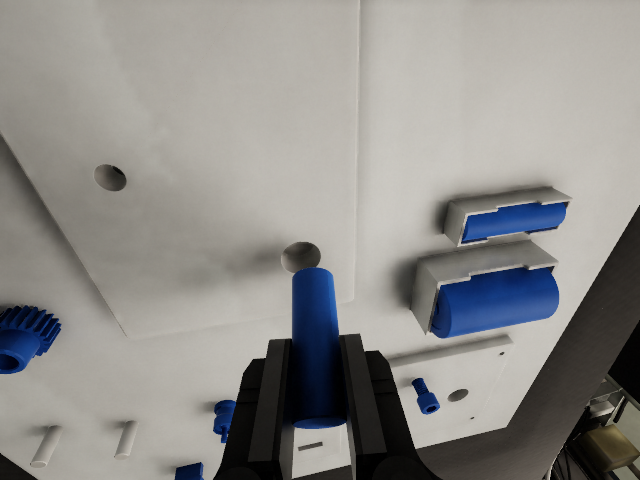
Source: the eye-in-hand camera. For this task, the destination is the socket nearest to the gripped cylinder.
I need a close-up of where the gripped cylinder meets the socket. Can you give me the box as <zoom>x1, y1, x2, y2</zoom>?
<zoom>180, 150, 460, 430</zoom>
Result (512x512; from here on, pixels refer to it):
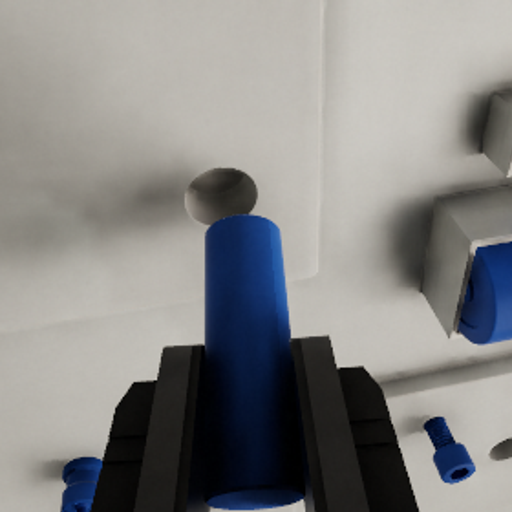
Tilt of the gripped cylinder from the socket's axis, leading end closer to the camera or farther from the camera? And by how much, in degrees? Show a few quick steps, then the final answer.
If it were straight, the gripped cylinder would be seen about 42° from end-on
It's seen about 56° from end-on
Its tail end leans 56 - 42 = 14° farther from the camera, so its leading end points closer to the camera
Final answer: closer, 14 degrees
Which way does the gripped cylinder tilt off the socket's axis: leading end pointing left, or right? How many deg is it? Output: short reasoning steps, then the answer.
Leading end at x=242, y=235
30 mm back along its center line: x=249, y=376
If it were straight, that would be at x=272, y=350
The difference has a component of 28.2 px left
At about 5.8 px/mm, that's 28.2 / 5.8 = 4.9 mm
Its tail end leans asin(4.9 / 30) = 9° that way, so its leading end points right
Final answer: right, 9 degrees
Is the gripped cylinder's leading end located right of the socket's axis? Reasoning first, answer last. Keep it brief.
Leading end at x=242, y=235, socket at x=221, y=198
Gap along the axis ≈ 14.0 mm
Pushed straight in, it lands at x=232, y=196
Its miss has a component of 11.6 px right
Scale that way ≈ 4.31 px/mm
Offset = 11.6 / 4.31 = 2.7 mm
Final answer: yes
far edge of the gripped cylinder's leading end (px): x=248, y=254
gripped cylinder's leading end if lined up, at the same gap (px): x=230, y=237
